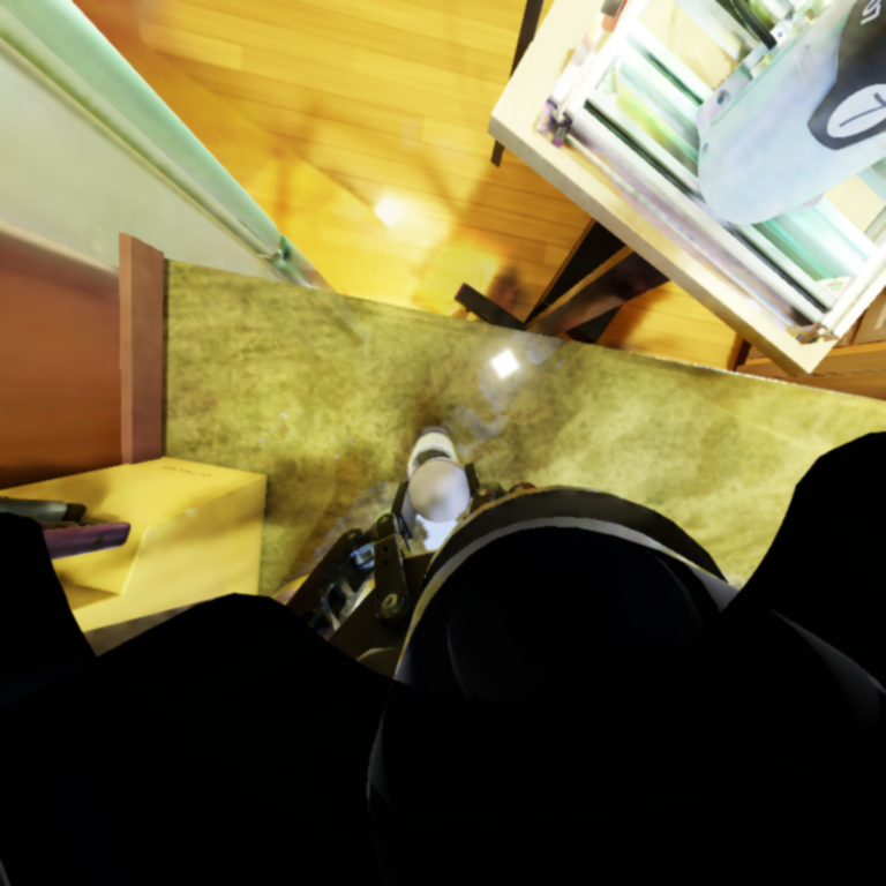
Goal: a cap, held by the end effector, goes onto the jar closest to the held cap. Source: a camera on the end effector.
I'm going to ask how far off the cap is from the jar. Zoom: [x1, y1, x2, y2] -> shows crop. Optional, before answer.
[360, 410, 480, 530]
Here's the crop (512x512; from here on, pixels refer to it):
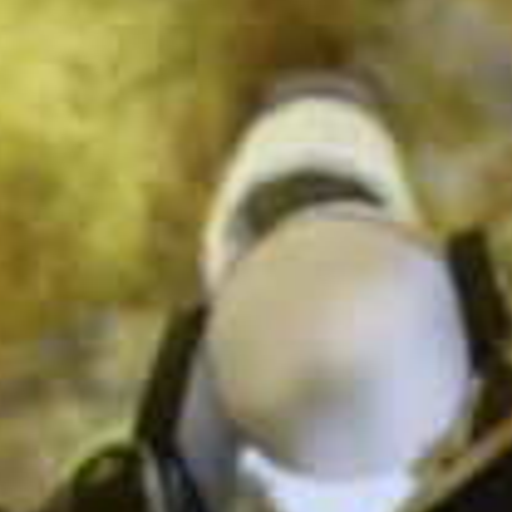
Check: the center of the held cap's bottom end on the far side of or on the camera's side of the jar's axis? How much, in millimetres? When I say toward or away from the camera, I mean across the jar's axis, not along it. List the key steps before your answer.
Leading end at (347, 333), jar at (310, 266)
Gap along the axis ≈ 13.2 mm
Pushed straight on, it lands at (346, 309)
Its miss has a component of 43.5 px away from the camera
Scale that way ≈ 5.31 px/mm
Offset = 43.5 / 5.31 = 8.2 mm
Answer: Far side, 8.2 mm
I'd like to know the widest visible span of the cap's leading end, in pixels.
261 px
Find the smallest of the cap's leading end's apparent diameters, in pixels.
257 px
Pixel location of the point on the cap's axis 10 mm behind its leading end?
(338, 345)
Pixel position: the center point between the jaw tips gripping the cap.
(339, 310)
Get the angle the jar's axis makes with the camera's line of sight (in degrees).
16 degrees
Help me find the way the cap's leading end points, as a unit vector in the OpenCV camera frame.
[0.14, -0.02, 0.99]
